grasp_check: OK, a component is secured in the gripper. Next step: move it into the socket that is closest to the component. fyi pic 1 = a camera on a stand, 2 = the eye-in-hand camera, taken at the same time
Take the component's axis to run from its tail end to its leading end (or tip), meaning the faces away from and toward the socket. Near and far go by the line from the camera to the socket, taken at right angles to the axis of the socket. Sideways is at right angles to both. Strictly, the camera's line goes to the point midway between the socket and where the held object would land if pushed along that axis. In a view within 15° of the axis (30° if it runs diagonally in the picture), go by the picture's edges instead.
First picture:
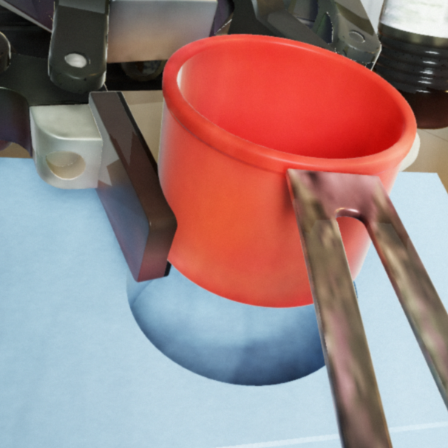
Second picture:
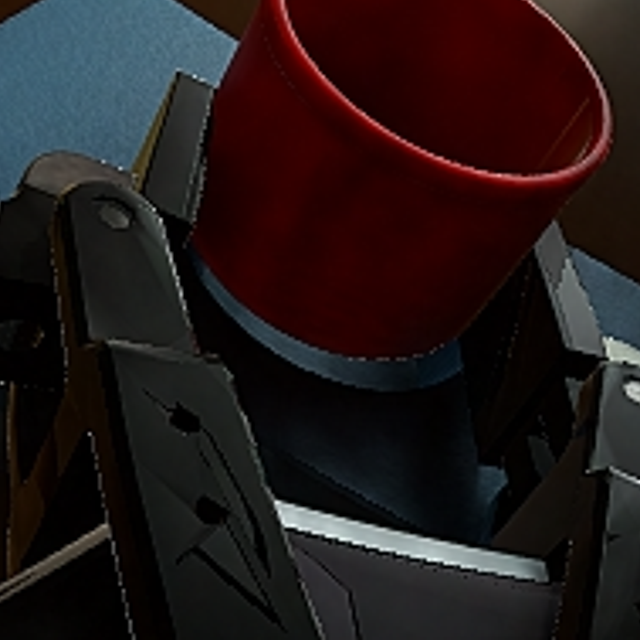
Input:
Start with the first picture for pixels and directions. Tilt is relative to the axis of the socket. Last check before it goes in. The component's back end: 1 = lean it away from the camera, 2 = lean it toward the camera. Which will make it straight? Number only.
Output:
2
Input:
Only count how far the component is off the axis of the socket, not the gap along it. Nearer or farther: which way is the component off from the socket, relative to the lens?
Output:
Farther
